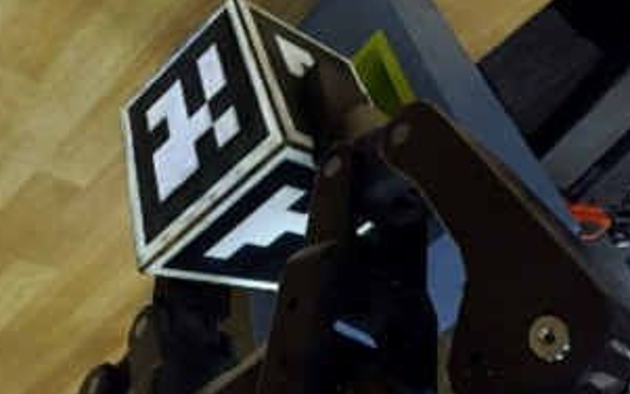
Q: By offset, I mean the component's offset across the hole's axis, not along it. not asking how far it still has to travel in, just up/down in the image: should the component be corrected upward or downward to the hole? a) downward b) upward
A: b
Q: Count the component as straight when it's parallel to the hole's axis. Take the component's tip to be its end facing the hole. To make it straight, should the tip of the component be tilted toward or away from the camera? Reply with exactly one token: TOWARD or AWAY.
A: TOWARD
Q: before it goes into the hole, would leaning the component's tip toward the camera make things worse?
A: no
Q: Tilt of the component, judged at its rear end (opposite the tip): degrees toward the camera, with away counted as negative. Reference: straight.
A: 11.9°
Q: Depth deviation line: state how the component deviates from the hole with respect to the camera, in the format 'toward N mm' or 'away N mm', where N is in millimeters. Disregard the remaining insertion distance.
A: toward 6.6 mm
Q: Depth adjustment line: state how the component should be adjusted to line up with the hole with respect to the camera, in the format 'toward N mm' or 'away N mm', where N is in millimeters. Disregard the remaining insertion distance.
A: away 6.6 mm
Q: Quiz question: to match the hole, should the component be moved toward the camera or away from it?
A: Away from it
